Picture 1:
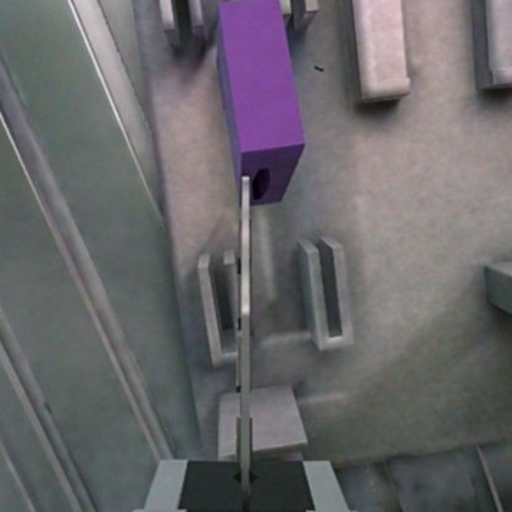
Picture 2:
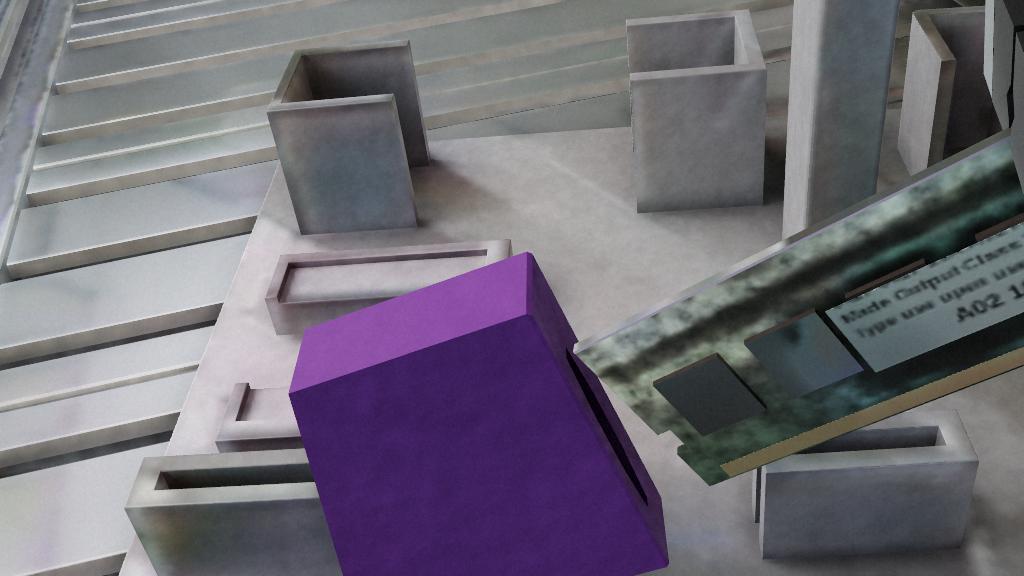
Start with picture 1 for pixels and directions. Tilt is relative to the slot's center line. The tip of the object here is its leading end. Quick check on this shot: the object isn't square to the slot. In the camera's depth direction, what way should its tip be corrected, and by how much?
Toward the camera, 17°

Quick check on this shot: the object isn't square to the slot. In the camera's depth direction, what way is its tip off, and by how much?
Away from the camera, 17°

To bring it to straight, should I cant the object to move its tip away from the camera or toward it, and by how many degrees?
Tip toward the camera, 17°

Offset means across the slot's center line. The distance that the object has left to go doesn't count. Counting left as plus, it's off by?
5.0 mm

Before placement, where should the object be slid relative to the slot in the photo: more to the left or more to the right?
It should be slid more to the right.

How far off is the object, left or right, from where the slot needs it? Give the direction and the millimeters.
5.0 mm left

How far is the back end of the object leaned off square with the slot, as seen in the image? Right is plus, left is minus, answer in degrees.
-7°

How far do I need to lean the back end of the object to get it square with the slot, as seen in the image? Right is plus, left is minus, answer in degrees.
7°

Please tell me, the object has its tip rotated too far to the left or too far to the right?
Too far to the right.

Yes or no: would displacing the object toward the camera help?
No
